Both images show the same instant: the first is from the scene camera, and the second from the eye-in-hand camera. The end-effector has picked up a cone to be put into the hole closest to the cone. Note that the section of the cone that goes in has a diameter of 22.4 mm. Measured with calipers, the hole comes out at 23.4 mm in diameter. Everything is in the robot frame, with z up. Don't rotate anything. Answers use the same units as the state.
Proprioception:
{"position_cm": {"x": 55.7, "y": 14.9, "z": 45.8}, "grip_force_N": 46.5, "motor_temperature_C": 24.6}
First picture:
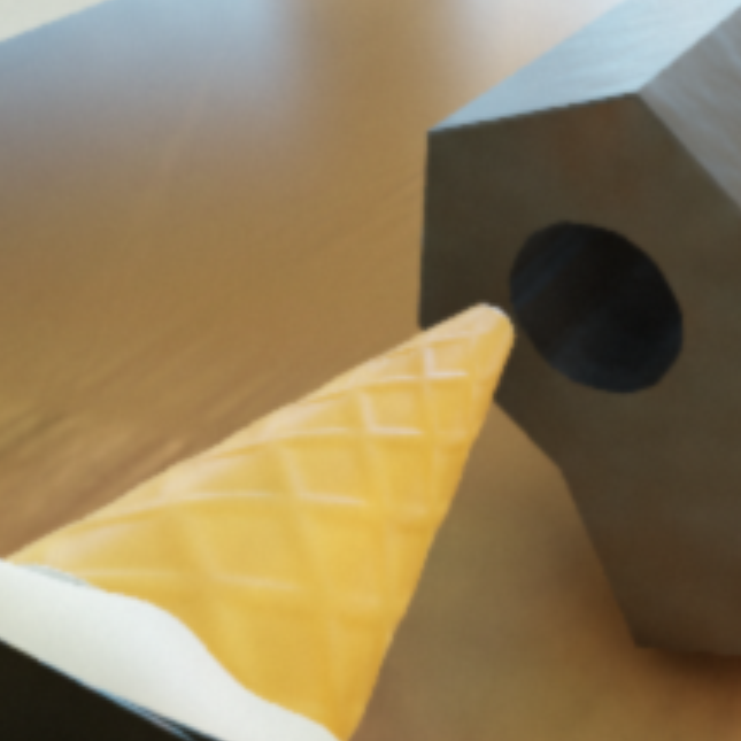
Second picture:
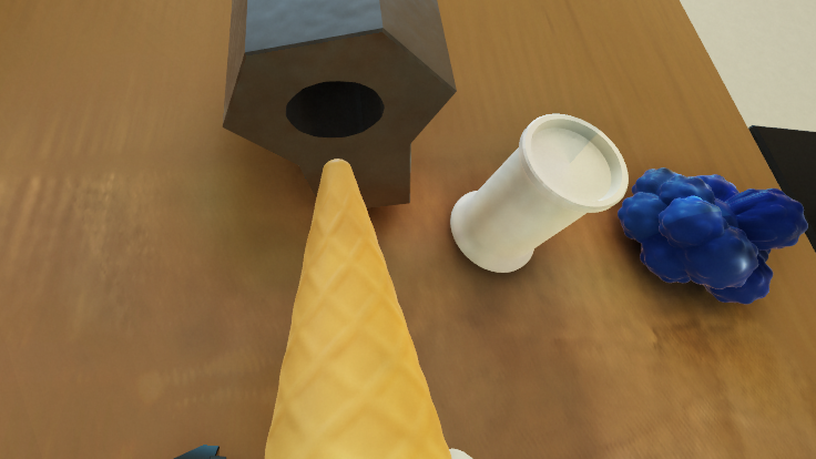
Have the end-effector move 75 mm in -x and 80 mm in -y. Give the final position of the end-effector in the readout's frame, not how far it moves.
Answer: {"x": 48.2, "y": 6.9, "z": 45.8}
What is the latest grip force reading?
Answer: 46.5 N
